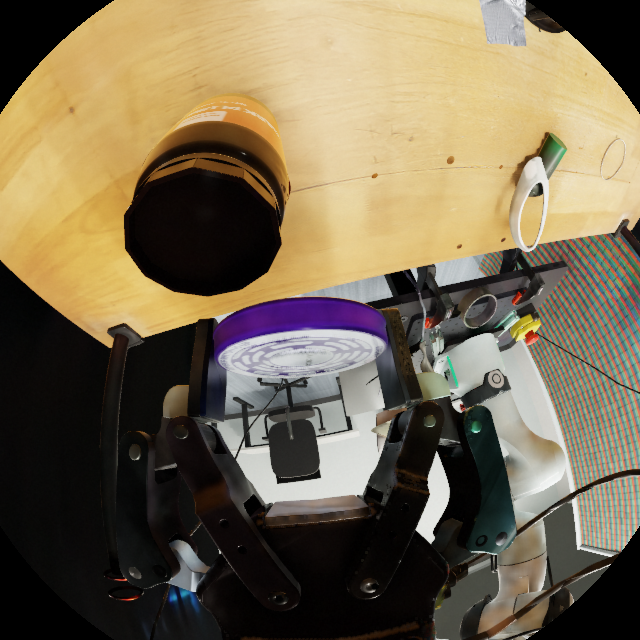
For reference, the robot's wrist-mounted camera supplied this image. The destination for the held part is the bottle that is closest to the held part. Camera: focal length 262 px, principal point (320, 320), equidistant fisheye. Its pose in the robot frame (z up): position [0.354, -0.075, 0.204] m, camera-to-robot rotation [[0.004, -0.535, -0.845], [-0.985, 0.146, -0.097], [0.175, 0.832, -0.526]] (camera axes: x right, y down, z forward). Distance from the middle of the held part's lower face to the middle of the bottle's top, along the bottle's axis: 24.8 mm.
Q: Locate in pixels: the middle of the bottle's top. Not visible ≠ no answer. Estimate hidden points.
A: (199, 244)
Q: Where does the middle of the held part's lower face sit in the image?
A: (300, 337)
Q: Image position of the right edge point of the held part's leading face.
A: (378, 335)
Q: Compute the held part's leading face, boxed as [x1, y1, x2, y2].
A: [213, 295, 385, 360]
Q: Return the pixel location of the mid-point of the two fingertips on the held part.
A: (298, 310)
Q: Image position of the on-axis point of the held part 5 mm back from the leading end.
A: (301, 350)
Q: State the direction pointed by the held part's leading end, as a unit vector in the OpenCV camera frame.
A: [-0.10, -0.91, 0.40]
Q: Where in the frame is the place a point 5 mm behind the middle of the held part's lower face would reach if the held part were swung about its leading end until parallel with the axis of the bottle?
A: (302, 349)
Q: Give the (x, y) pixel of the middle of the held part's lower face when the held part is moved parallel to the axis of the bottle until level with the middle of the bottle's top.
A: (292, 288)
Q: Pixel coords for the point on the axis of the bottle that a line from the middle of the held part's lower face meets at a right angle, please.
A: (189, 299)
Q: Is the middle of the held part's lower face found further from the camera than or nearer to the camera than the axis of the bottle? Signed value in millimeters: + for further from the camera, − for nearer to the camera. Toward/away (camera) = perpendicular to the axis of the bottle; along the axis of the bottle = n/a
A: +26.2
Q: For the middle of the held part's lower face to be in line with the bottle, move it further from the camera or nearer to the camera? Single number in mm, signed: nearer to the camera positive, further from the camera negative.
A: +26.2
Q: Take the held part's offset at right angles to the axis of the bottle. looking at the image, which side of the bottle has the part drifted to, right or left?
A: right
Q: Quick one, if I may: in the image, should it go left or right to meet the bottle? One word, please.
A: left
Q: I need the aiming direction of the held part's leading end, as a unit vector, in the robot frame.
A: [0.15, -0.07, -0.99]
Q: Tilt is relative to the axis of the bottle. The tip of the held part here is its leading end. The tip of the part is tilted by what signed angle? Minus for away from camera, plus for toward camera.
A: +9.3°
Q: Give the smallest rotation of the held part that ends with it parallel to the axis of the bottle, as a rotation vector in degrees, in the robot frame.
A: [4, 9, 0]
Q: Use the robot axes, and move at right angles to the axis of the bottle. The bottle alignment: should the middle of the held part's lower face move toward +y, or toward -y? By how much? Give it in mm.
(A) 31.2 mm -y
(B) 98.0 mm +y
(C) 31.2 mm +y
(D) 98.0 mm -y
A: C
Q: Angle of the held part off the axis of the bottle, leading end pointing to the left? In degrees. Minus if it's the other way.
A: -2.2
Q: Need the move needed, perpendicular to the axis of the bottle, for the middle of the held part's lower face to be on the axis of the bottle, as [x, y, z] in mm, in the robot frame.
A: [32.9, 31.2, 0.0]
